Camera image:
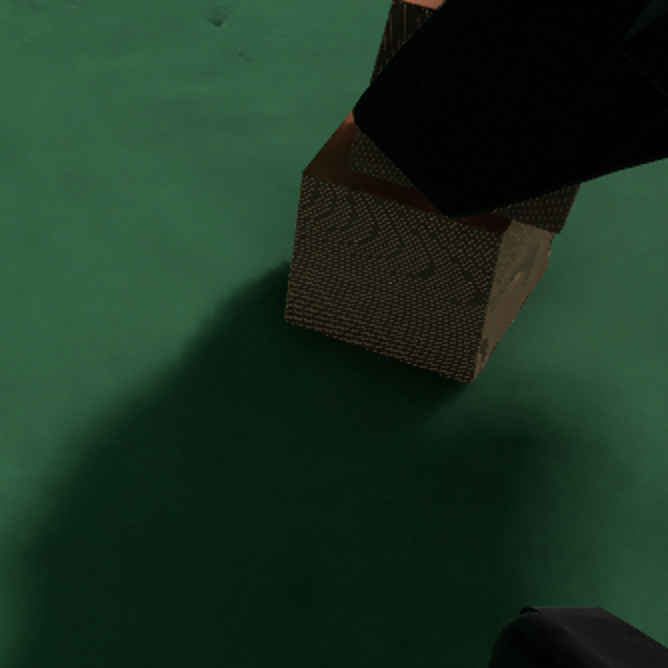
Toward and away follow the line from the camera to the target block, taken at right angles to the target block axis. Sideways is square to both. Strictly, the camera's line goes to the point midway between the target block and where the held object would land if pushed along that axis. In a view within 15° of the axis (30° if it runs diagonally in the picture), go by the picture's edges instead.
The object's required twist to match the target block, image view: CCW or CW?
CW
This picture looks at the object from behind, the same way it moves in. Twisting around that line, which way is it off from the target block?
Counterclockwise.
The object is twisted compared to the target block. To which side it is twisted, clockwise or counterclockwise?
Counterclockwise
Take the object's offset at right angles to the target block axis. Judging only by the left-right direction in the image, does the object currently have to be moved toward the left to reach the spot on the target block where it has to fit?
Yes
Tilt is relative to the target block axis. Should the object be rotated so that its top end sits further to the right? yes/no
no
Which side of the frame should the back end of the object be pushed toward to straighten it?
Left
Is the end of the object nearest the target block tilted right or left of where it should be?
left
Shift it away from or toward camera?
Away
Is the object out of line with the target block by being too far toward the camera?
Yes
